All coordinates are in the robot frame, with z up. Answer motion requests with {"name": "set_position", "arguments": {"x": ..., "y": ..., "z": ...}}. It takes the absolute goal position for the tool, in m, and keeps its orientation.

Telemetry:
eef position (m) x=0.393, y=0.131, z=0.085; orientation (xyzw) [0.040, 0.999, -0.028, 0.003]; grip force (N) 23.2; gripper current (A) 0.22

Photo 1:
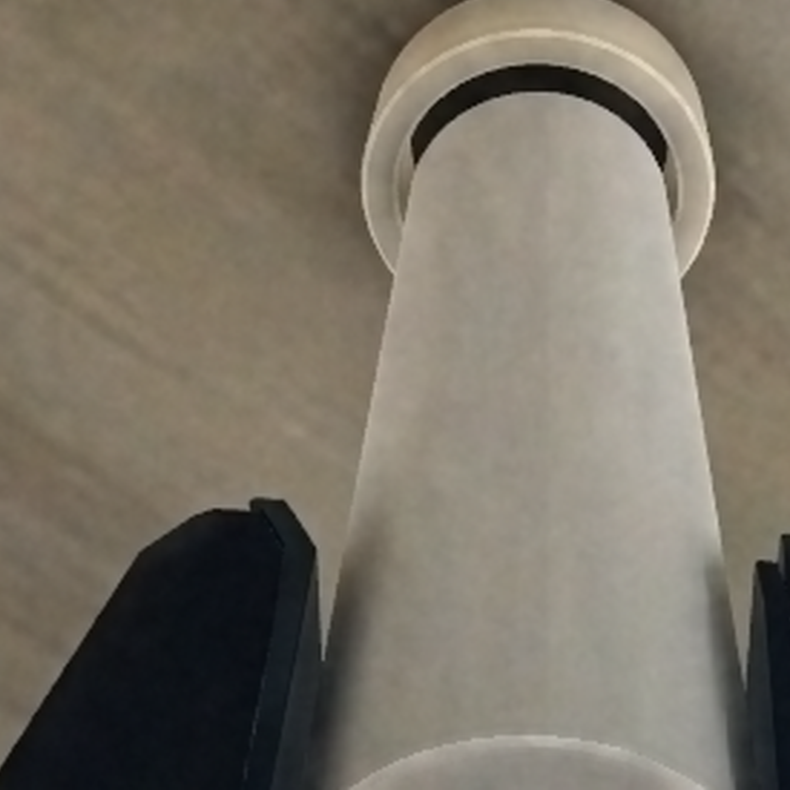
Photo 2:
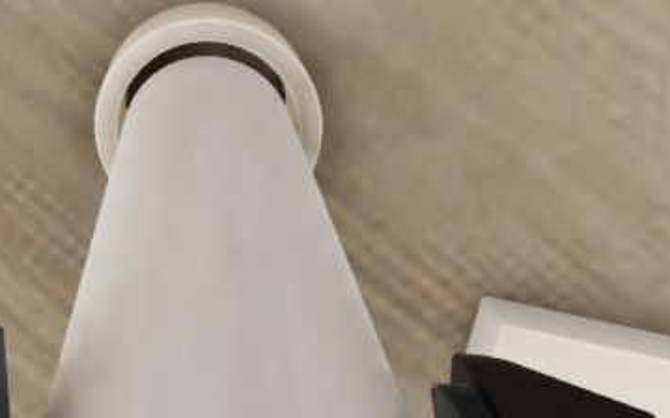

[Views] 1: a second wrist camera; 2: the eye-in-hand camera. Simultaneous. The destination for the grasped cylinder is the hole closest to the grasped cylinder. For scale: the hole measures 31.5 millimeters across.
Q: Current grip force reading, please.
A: 23.2 N

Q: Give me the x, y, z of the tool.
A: x=0.393, y=0.131, z=0.085

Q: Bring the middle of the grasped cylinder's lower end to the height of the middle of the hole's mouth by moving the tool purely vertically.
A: {"name": "set_position", "arguments": {"x": 0.393, "y": 0.131, "z": 0.082}}
